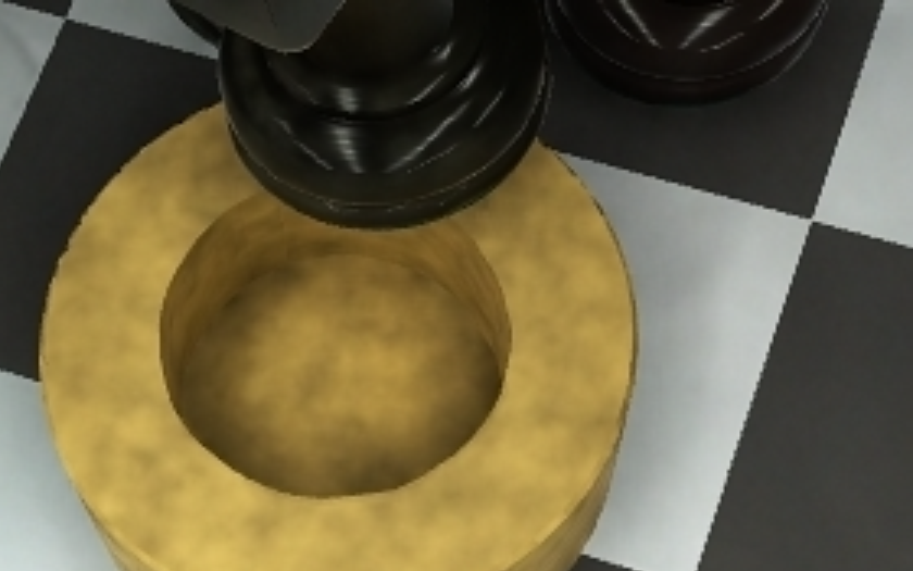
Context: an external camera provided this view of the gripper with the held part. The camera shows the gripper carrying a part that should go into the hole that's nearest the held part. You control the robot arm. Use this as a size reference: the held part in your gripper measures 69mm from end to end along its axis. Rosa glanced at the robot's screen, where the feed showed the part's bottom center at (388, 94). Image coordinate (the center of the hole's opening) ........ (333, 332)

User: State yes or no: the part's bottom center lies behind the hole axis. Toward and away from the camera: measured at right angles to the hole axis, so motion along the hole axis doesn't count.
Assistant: Yes
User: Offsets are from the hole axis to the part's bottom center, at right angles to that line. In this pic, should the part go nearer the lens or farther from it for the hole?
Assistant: Nearer
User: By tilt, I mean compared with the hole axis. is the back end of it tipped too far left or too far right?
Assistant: left
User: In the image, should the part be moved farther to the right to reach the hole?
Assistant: No
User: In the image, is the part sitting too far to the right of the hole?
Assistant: Yes
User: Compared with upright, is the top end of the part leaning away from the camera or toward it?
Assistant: away
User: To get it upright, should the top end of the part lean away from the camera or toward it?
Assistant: toward
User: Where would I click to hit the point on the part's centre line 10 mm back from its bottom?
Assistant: (374, 21)
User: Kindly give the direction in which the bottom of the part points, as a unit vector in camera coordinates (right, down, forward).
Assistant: [0.20, 0.33, 0.92]
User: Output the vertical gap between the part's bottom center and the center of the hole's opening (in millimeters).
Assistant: 2.1
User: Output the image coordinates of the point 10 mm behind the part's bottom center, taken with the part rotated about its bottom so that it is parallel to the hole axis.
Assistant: (384, 25)
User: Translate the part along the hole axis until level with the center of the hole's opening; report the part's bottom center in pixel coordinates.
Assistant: (388, 108)
